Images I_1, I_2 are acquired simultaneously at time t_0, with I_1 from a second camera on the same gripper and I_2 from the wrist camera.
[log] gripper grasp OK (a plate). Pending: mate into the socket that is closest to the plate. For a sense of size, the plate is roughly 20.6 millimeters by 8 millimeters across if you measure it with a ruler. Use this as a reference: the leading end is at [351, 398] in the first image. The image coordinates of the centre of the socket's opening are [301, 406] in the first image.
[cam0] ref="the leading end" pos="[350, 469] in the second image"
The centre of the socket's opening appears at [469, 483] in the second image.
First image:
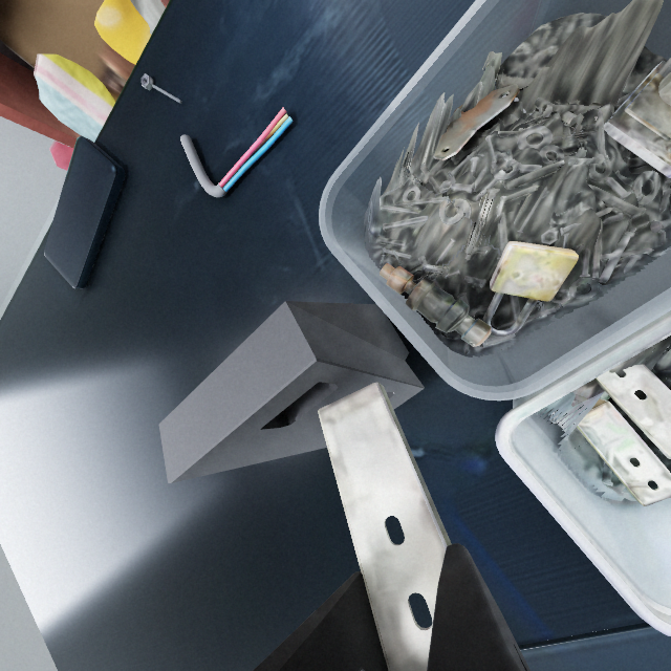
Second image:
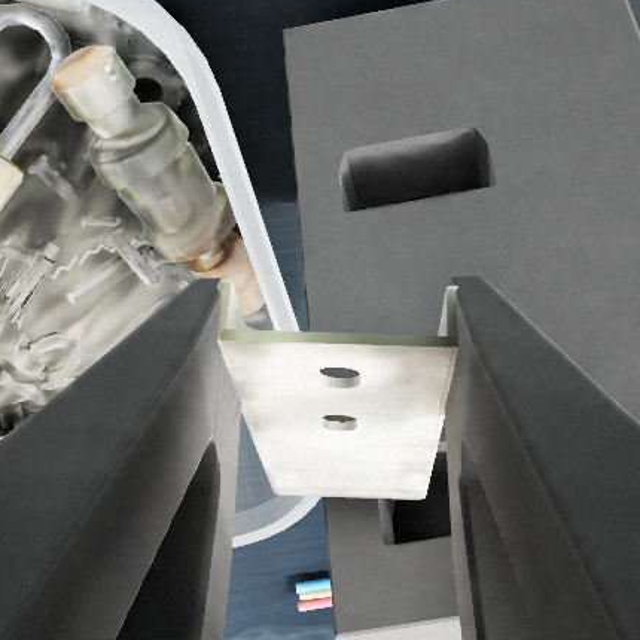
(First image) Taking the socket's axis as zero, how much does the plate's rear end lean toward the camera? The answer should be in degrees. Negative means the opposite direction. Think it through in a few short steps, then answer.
If it were straight, the plate would be seen about 74° from end-on
It's seen about 71° from end-on
Its rear end leans 74 - 71 = 3° toward the camera, so its leading end points away from the camera
Answer: 3

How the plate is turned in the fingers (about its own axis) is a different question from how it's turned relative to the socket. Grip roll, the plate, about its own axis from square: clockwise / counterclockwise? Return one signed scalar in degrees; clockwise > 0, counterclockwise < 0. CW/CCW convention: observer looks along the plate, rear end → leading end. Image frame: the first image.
3

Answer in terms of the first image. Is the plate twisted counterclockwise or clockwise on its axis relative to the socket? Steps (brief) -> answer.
Across its leading end, its midline runs from [322, 411] to [381, 383]
Matched to the socket, that would run from [325, 412] to [379, 382]
So it's rolled about 9° clockwise
Answer: clockwise

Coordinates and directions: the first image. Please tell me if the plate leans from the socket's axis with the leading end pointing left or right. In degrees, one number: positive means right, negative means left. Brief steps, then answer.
Leading end at [351, 398]
50 mm back along its center line: [430, 623]
If it were straight, that would be at [464, 599]
The difference has a component of 42.3 px left
At about 4.86 px/mm, that's 42.3 / 4.86 = 8.7 mm
Its rear end leans asin(8.7 / 50) = 10° that way, so its leading end points right
Answer: 10

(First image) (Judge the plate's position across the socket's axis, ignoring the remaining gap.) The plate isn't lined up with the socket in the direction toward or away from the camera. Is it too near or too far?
Too near
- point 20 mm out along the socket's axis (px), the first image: [329, 467]
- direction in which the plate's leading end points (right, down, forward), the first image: [-0.29, -0.80, 0.53]
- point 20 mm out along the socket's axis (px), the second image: [460, 428]
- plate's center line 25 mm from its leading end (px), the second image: [346, 412]
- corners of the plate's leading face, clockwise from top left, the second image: [278, 439], [426, 443], [425, 500], [273, 495]
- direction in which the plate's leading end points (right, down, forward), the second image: [-0.01, 0.43, 0.90]
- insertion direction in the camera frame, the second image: [0.14, 0.51, 0.85]
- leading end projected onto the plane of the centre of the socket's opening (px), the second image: [358, 485]
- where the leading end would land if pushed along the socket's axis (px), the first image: [340, 379]

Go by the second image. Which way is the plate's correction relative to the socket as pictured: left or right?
Right

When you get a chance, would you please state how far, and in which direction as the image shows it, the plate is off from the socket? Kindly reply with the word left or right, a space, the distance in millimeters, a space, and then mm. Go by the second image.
left 15.1 mm

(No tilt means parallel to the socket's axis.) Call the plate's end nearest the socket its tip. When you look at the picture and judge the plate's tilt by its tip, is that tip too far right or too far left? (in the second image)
The tip is too far left.

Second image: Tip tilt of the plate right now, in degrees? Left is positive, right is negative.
+7°
